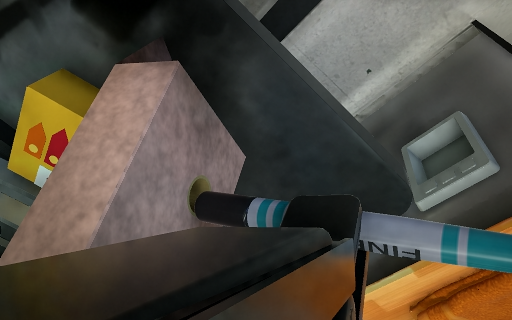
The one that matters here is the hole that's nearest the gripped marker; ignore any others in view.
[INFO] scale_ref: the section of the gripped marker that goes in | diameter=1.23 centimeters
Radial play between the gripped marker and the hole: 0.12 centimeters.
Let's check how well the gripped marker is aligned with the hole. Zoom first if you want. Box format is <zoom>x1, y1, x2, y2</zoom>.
<zoom>160, 120, 330, 290</zoom>
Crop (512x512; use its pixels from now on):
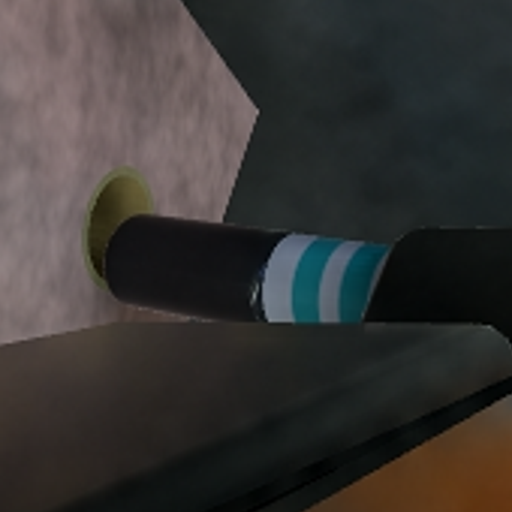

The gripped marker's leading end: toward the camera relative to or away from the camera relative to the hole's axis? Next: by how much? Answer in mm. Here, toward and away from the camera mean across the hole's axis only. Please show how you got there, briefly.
Leading end at [129, 258], hole at [119, 228]
Gap along the axis ≈ 5.1 mm
Pushed straight in, it lands at [98, 253]
Its miss has a component of 17.6 px toward the camera
Scale that way ≈ 4.14 px/mm
Offset = 17.6 / 4.14 = 4.3 mm
So: toward, 4.3 mm

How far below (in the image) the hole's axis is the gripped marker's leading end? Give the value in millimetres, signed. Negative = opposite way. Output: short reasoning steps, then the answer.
Leading end at [129, 258], hole at [119, 228]
Gap along the axis ≈ 5.1 mm
Pushed straight in, it lands at [98, 253]
Its miss has a component of 28.3 px down in the image
Scale that way ≈ 7.38 px/mm
Offset = 28.3 / 7.38 = 3.8 mm
So: +3.8

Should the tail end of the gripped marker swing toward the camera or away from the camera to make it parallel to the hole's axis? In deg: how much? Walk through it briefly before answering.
Leading end at [129, 258]
30 mm back along its center line: [320, 288]
If it were straight, that would be at [337, 289]
The difference has a component of 14.6 px toward the camera
At about 3.22 px/mm, that's 14.6 / 3.22 = 4.5 mm
Its tail end leans asin(4.5 / 30) = 9° that way, so its leading end points away from the camera
So: away, 9°
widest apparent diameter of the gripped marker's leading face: 93 px
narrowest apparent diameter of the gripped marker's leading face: 61 px
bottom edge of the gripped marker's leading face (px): [122, 305]
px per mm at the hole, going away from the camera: 4.0
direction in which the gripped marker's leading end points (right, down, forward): [-0.83, -0.04, 0.56]
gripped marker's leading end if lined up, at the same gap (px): [151, 232]
